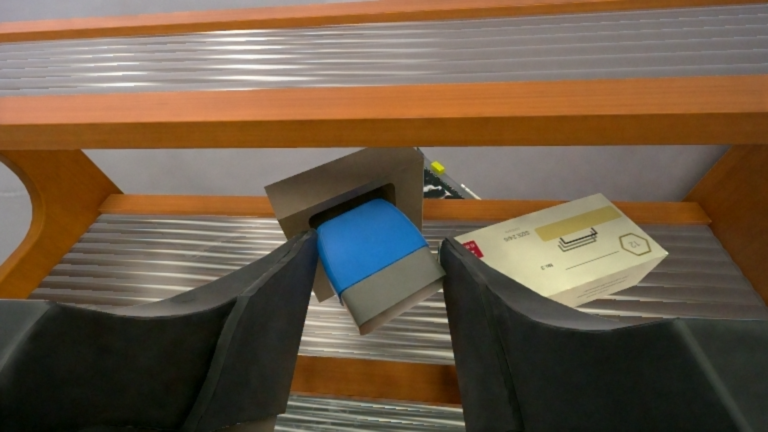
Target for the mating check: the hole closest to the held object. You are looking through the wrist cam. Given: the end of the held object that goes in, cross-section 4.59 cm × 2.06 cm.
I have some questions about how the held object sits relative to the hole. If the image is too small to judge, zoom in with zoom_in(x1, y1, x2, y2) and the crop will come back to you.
zoom_in(240, 140, 450, 350)
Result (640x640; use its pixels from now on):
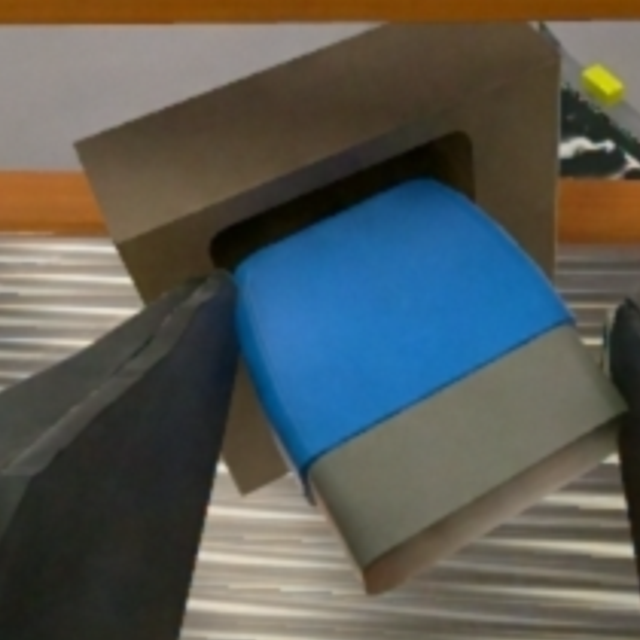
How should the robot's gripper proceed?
Swing the held object's tail end 9 degrees toward the camera, pivoting on its leading end. Shift the held object 3.9 mm right. Then push it straight in.
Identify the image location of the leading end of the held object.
(335, 242)
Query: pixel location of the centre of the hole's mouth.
(351, 223)
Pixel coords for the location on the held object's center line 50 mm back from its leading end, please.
(497, 497)
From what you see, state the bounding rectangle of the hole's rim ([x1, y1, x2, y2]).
[202, 123, 476, 320]
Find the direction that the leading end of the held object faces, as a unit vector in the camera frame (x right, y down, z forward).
[-0.51, -0.72, 0.48]
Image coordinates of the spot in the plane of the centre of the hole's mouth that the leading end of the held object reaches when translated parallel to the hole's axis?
(331, 235)
